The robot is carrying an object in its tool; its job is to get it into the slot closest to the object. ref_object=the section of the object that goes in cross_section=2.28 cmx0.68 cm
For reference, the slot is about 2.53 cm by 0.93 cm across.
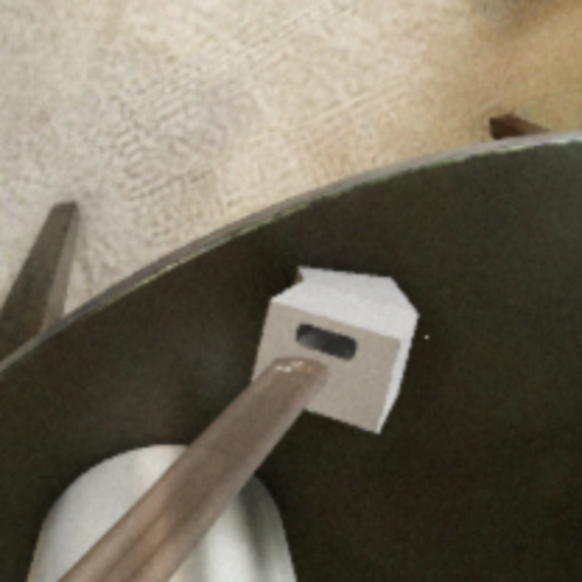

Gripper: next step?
Twist the object 8 degrees clockwise, as seen from its tail end. Shift the object 0.73 cm right and 0.92 cm up in the image. Then guide it straight in.
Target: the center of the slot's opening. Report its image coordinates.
(325, 341)
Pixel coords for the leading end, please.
(306, 364)
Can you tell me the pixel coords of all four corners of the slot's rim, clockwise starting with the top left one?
(298, 321), (359, 340), (353, 362), (293, 343)
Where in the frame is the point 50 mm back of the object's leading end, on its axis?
(267, 406)
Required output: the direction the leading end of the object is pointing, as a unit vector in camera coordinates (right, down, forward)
[0.25, -0.07, 0.97]
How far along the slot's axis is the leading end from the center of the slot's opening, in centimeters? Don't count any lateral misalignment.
Can't tell exactly at this size: probably 0.00 to 2.30 cm. A closer look would settle it.
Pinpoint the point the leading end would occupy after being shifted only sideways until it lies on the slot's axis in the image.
(324, 342)
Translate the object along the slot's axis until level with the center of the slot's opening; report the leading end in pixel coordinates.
(308, 363)
